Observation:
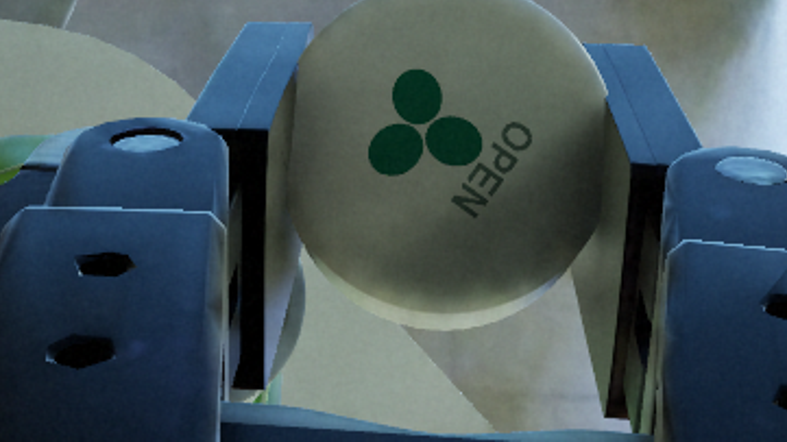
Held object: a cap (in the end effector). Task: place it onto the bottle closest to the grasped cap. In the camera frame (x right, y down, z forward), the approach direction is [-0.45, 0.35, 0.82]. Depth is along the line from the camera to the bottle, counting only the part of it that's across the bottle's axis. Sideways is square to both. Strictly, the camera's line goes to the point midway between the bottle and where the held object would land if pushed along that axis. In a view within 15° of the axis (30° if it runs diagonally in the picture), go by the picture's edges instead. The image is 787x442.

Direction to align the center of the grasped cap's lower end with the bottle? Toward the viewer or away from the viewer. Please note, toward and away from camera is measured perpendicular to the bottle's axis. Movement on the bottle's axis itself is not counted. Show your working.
Leading end at x=441, y=175, bottle at x=192, y=284
Gap along the axis ≈ 16.6 mm
Pushed straight on, it lands at x=365, y=218
Its miss has a component of 182.2 px away from the viewer
Scale that way ≈ 8.68 px/mm
Offset = 182.2 / 8.68 = 21.0 mm
=> toward

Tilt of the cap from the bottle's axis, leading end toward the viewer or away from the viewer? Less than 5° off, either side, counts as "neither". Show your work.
Leading end at x=441, y=175
10 mm back along its center line: x=443, y=154
If it were straight, that would be at x=495, y=145
The difference has a component of 40.9 px toward the viewer
At about 8.88 px/mm, that's 40.9 / 8.88 = 4.6 mm
Its back end leans asin(4.6 / 10) = 27° that way, so its leading end points away from the viewer
=> away

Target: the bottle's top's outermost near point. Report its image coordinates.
x=84, y=346

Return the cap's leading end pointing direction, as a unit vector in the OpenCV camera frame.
[0.03, 0.28, 0.96]
